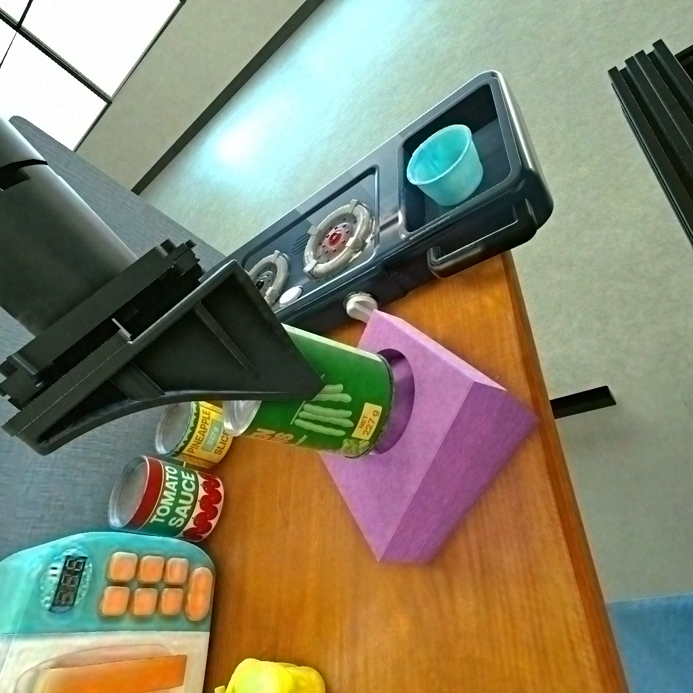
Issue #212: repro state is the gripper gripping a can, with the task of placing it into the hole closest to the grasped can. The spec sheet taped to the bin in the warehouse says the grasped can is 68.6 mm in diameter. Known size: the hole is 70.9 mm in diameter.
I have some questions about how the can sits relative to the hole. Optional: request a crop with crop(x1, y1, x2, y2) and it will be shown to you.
crop(240, 290, 470, 520)
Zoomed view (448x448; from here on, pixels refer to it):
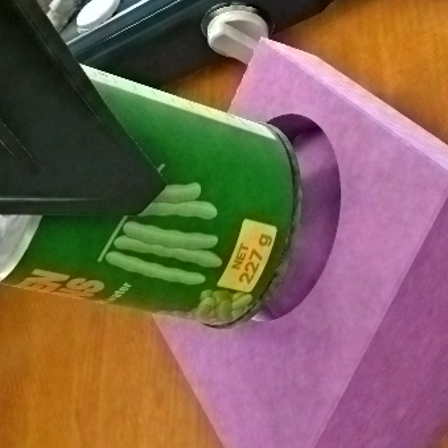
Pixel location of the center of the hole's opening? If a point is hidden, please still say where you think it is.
(271, 214)
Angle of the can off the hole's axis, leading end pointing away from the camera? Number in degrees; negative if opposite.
-1.2
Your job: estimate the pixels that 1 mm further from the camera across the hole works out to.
1.7
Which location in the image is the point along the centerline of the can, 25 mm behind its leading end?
(172, 206)
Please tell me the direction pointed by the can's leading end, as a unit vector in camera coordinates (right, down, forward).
[0.84, 0.28, 0.46]
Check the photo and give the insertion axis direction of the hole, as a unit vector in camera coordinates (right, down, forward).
[0.84, 0.24, 0.49]
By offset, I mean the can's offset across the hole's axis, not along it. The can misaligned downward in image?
Yes
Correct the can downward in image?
No
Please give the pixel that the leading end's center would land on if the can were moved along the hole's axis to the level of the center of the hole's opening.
(271, 230)
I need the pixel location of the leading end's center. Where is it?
(237, 223)
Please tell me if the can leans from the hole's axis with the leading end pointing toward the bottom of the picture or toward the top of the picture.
down
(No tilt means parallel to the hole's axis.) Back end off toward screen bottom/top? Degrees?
Toward screen top, 2.1°
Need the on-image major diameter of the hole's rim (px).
210 px
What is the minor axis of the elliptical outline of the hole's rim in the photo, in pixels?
121 px
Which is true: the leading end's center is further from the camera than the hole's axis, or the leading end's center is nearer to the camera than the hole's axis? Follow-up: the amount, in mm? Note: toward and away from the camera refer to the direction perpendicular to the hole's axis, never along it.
nearer, 1.9 mm
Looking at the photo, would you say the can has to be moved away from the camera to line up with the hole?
Yes
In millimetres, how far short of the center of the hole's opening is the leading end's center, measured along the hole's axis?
13.9 mm
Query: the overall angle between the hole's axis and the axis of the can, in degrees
2.4 degrees
